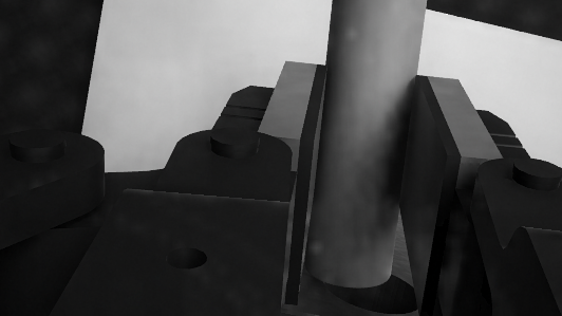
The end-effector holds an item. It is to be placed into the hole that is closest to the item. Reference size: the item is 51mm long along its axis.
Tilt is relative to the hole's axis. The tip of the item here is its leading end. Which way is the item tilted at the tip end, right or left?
Right

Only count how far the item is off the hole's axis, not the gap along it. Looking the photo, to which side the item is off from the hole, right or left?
Left
